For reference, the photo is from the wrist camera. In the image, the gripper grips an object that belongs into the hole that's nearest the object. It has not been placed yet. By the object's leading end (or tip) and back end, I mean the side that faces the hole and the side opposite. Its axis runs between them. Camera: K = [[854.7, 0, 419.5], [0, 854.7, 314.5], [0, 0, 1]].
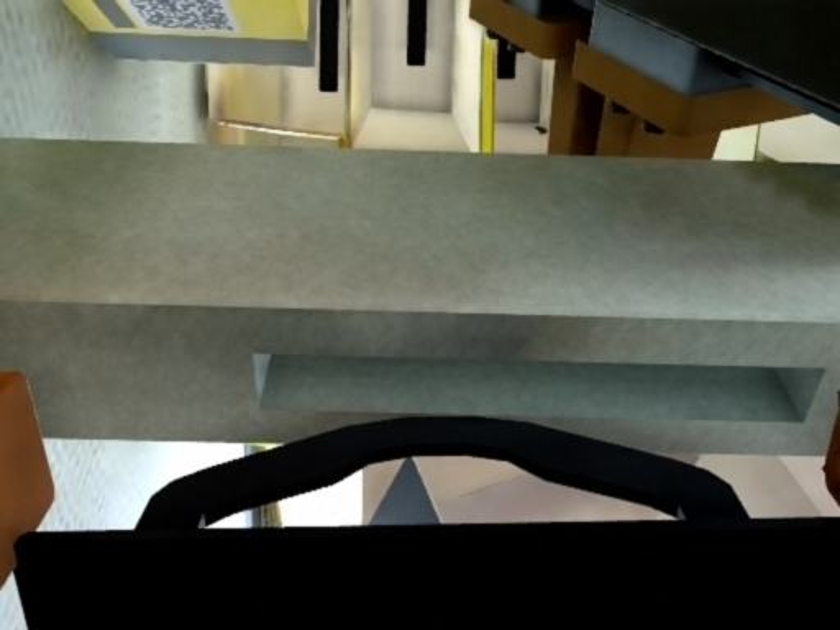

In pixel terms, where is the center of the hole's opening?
[537, 389]
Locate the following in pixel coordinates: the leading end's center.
[437, 422]
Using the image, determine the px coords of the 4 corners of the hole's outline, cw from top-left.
[252, 353], [825, 368], [803, 422], [258, 409]
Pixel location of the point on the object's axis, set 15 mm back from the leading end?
[440, 511]
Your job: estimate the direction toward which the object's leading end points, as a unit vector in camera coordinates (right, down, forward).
[0.00, -0.38, 0.92]
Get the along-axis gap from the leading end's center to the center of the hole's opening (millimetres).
1.2
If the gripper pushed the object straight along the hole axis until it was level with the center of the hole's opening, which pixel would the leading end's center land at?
[437, 414]
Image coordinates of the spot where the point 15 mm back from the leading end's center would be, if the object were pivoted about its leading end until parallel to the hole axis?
[440, 542]
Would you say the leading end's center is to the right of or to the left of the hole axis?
Left
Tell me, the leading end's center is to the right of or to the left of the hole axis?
Left
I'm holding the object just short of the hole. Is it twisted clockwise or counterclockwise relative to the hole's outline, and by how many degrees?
Counterclockwise, 3 degrees.
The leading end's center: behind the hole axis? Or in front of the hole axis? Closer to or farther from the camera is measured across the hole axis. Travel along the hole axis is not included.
Behind
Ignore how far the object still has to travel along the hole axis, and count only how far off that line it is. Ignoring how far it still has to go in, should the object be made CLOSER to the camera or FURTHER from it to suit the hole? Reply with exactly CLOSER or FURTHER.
CLOSER
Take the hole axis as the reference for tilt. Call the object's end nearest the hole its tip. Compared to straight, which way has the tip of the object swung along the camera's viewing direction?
Away from the camera
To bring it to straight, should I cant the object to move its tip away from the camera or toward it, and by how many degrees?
Tip toward the camera, 13°
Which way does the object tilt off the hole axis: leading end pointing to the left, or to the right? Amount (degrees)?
1 deg left
